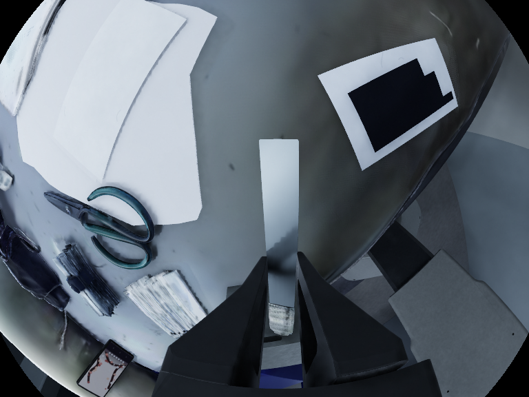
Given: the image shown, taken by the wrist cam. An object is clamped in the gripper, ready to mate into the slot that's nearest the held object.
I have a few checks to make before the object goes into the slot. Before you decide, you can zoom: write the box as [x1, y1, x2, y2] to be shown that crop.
[230, 270, 330, 370]
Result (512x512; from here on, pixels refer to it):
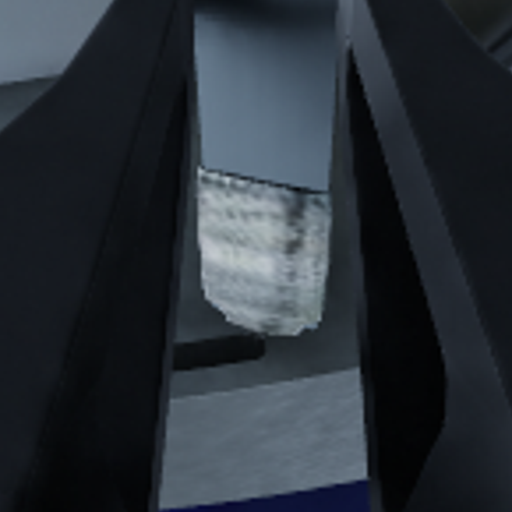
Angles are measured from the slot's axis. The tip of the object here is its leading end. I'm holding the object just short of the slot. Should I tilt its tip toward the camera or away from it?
Toward the camera.
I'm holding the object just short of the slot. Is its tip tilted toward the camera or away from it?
Away from the camera.
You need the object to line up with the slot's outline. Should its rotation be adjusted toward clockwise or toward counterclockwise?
It should be adjusted toward counterclockwise.
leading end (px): [262, 327]
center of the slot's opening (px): [196, 354]
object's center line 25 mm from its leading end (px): [263, 250]
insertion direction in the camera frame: [0.21, 0.90, 0.39]
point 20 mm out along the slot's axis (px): [170, 299]
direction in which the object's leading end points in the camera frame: [0.05, 0.91, 0.40]
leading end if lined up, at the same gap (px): [192, 347]
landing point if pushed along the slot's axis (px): [265, 335]
